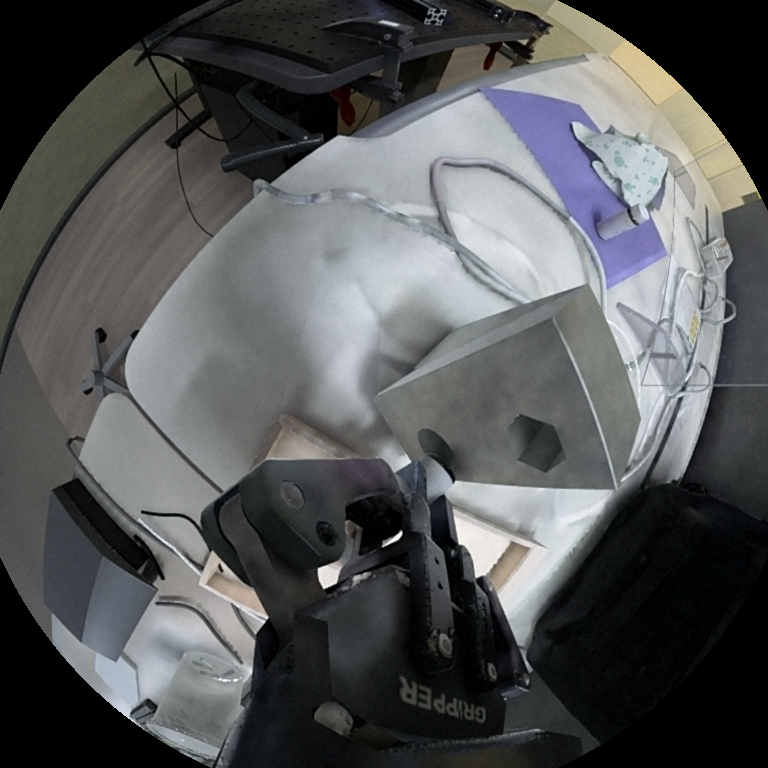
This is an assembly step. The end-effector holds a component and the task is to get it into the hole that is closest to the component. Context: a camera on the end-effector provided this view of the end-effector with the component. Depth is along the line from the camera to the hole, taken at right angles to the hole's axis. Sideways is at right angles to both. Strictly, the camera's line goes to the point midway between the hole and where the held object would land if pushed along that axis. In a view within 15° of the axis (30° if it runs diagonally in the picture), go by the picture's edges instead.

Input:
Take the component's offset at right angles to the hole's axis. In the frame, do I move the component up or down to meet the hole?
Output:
up

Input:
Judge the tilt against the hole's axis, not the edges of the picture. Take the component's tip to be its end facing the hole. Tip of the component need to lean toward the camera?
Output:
No

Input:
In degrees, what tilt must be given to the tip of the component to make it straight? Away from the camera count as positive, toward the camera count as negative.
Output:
+10°

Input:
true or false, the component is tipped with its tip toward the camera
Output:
true
